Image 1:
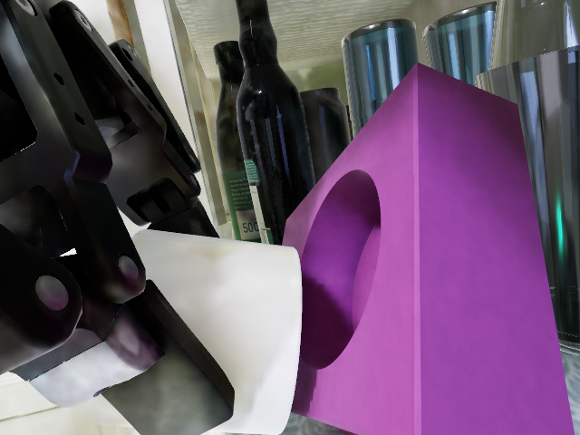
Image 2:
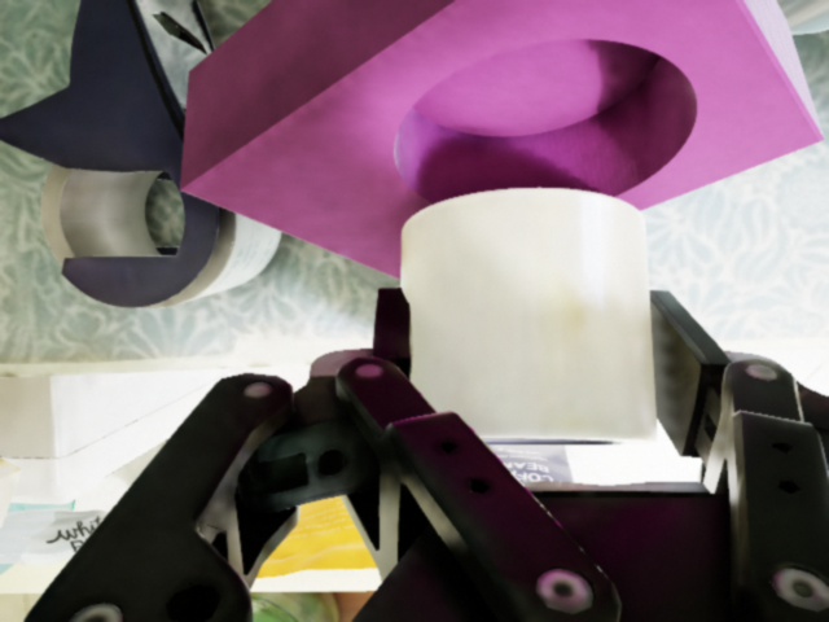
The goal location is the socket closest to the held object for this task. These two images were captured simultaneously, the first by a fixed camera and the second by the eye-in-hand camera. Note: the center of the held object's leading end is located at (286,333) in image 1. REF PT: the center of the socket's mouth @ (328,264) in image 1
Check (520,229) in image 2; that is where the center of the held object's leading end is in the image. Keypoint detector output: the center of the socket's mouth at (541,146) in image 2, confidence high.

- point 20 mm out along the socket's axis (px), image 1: (267,248)
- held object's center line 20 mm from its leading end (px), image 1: (225,328)
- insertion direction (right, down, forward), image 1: [0.94, 0.26, 0.22]
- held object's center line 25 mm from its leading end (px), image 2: (522,332)
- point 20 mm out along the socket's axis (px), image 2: (553,232)
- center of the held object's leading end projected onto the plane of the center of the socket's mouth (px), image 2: (518,213)
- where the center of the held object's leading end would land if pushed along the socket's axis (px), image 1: (299,336)
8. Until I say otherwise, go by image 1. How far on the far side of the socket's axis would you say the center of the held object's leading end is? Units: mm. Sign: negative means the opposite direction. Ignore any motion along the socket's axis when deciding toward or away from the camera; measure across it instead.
13.5
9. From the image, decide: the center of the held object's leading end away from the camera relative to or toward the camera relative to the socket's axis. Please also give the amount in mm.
away, 13.5 mm
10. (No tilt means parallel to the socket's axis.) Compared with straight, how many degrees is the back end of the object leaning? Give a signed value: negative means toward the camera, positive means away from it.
+7.7°
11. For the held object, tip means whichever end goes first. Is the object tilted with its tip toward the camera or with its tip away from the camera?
It's tilted 7.7° with its tip toward the camera.
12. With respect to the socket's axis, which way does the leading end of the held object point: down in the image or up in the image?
up
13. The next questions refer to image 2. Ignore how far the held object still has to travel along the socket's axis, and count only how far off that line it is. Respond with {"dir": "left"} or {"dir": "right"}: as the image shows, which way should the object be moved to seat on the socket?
{"dir": "right"}
